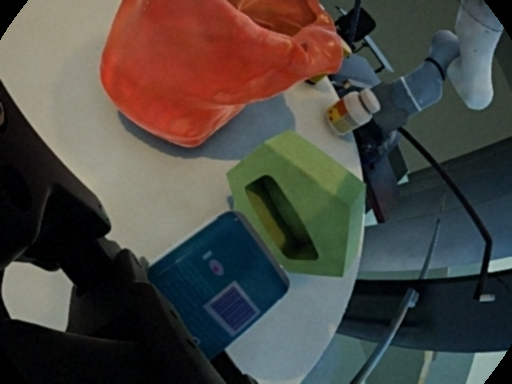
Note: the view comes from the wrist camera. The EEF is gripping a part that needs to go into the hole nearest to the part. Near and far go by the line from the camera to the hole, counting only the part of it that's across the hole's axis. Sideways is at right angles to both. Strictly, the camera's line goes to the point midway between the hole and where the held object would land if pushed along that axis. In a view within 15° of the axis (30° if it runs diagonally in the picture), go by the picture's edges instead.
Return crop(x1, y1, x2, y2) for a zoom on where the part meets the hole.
crop(160, 110, 390, 340)
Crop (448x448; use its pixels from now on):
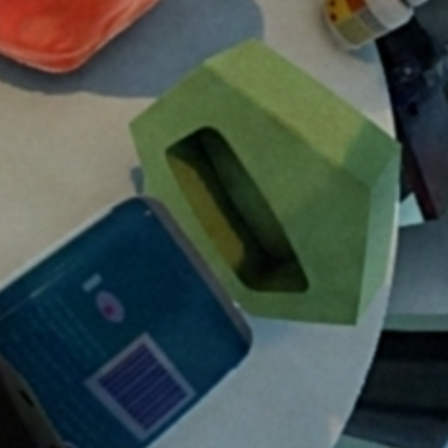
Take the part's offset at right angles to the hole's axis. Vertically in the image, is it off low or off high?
Low
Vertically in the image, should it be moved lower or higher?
Higher
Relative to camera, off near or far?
Near
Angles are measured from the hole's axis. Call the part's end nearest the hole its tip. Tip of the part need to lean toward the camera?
No
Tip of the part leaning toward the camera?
Yes
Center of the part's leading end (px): [190, 268]
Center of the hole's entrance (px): [233, 219]
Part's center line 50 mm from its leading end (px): [58, 375]
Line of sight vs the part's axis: 72 degrees
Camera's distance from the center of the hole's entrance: 13.7 cm
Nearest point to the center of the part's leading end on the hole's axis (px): [181, 264]
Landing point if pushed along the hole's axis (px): [242, 221]
